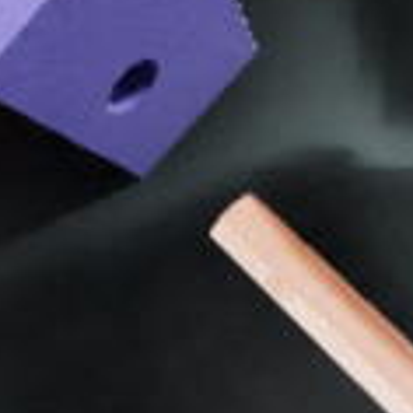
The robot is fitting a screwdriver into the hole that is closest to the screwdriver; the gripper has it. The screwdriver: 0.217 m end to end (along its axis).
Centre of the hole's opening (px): [133, 87]
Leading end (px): [230, 214]
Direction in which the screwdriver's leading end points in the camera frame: [-0.66, -0.68, 0.34]
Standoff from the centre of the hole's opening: 19.3 mm
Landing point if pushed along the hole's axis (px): [107, 98]
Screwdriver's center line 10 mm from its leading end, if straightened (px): [303, 282]
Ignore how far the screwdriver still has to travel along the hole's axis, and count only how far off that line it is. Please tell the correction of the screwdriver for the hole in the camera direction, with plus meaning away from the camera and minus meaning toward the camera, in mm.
+2.9 mm
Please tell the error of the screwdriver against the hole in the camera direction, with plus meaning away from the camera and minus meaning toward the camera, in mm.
-2.9 mm
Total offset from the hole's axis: 4.1 mm
